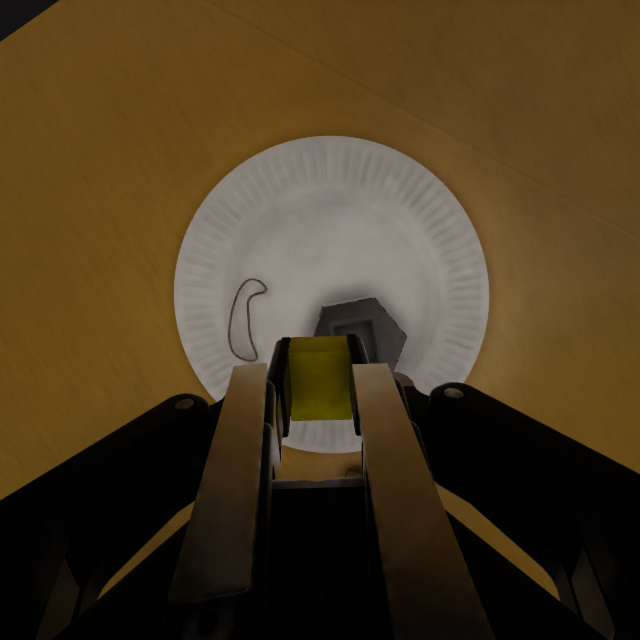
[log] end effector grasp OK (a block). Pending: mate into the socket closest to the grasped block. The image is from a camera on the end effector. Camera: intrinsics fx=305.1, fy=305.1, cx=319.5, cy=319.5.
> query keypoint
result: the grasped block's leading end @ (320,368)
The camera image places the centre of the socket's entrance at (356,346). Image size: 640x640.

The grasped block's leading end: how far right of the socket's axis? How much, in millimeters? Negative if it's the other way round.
-27
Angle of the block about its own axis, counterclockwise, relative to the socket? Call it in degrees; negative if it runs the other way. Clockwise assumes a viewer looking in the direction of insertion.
-9
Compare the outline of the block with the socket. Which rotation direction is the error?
Clockwise
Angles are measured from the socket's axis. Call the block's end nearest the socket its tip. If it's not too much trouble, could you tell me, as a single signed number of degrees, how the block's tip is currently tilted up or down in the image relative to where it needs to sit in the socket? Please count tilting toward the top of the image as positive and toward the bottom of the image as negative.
+12°
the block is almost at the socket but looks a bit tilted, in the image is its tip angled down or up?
its tip is angled up.
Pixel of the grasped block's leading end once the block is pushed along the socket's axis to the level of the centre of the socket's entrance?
(319,337)
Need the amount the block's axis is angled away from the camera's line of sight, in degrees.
28 degrees
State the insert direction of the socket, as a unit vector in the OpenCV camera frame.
[-0.01, -0.12, 0.99]
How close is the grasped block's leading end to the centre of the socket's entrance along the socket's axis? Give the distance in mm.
Can't tell exactly when looking along the axis: about 67 to 90 mm. A look from the side would settle it.
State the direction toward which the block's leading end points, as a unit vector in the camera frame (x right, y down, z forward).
[-0.01, -0.33, 0.94]
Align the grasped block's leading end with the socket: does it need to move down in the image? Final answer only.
yes
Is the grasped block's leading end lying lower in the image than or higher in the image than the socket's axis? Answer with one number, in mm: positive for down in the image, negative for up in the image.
-6
